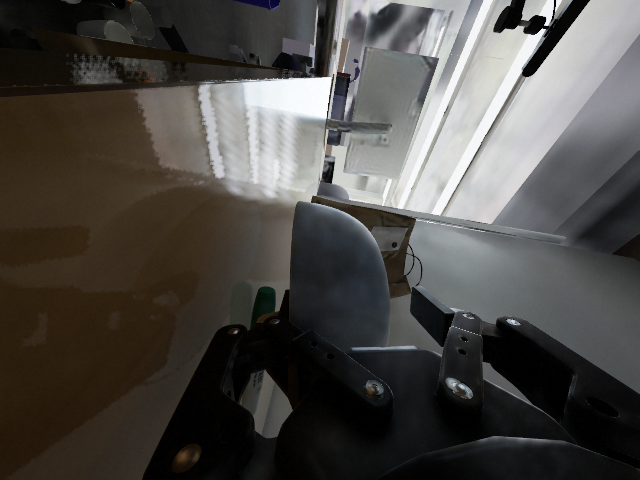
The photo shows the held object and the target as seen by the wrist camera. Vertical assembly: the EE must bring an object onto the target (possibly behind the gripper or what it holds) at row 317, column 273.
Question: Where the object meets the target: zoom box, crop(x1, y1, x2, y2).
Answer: crop(170, 120, 530, 480)
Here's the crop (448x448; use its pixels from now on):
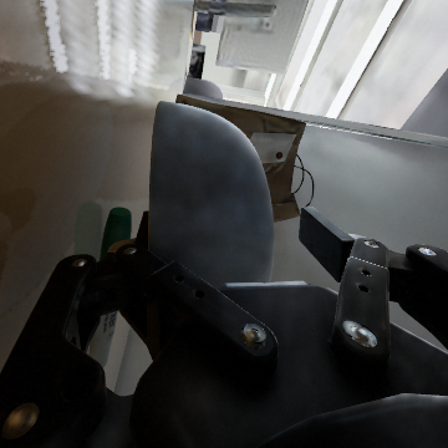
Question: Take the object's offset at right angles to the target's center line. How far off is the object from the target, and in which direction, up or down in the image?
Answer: 24.1 mm up
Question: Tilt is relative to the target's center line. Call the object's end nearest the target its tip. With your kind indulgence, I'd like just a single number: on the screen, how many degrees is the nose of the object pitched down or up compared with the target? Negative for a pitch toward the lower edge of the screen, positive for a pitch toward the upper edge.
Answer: -11°
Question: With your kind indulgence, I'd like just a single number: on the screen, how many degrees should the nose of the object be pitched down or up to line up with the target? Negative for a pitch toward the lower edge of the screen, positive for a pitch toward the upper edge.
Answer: +11°
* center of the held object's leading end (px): (161, 217)
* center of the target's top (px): (128, 245)
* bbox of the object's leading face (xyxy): [146, 101, 167, 369]
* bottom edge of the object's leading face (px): (159, 357)
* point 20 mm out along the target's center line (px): (154, 250)
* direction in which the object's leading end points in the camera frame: [-1.00, 0.01, -0.03]
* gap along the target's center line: 20.4 mm
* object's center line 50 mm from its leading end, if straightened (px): (226, 229)
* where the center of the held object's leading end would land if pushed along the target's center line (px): (135, 212)
